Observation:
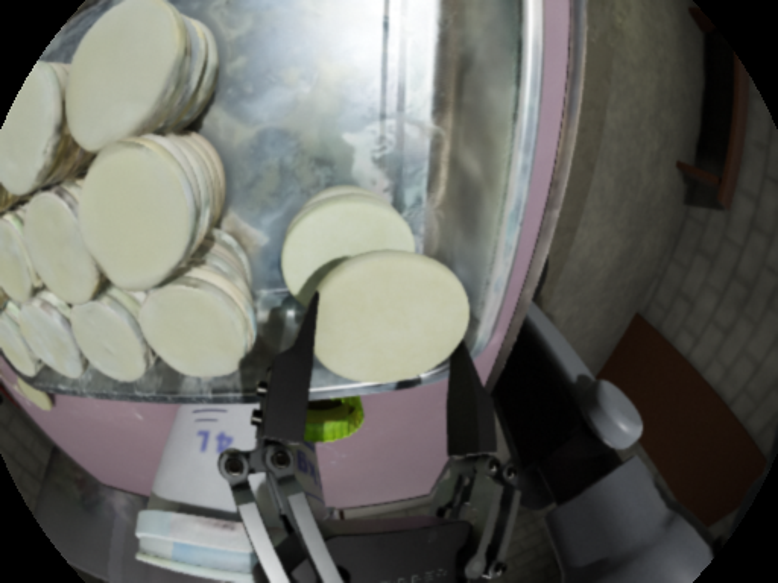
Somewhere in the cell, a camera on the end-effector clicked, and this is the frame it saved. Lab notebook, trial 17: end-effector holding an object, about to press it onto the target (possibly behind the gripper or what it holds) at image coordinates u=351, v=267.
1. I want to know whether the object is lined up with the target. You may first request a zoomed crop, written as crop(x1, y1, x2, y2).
crop(180, 100, 520, 440)
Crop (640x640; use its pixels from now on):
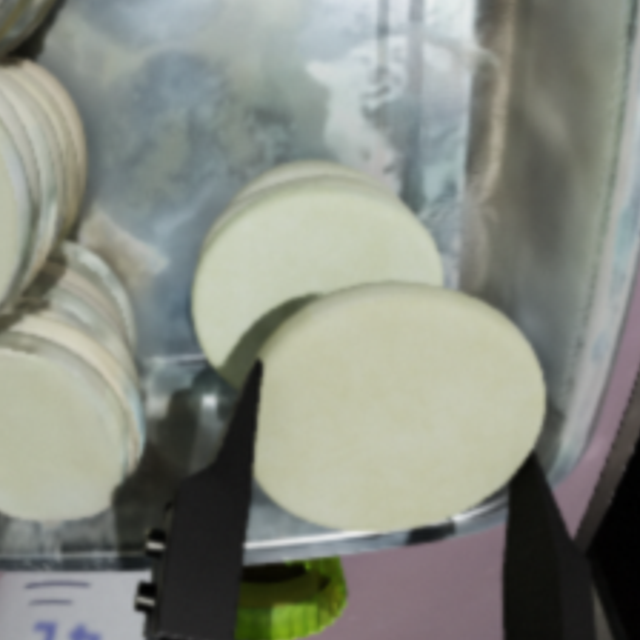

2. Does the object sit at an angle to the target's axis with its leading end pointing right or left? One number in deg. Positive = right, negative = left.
0.4

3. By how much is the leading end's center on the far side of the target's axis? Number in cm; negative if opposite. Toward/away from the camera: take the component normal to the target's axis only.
1.3

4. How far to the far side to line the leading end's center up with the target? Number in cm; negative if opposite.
-1.3

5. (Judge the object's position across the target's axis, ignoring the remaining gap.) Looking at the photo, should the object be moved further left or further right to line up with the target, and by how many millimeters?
Further left, 11 mm

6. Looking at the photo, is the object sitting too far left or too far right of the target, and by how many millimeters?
Too far right, 11 mm
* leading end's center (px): [394, 412]
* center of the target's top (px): [323, 314]
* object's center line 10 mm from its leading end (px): [402, 438]
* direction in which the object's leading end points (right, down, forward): [-0.20, -0.54, 0.82]
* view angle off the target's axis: 28.0°
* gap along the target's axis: 3.5 cm
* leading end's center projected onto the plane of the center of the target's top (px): [370, 341]
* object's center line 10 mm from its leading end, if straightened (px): [403, 438]
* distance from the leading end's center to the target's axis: 1.7 cm
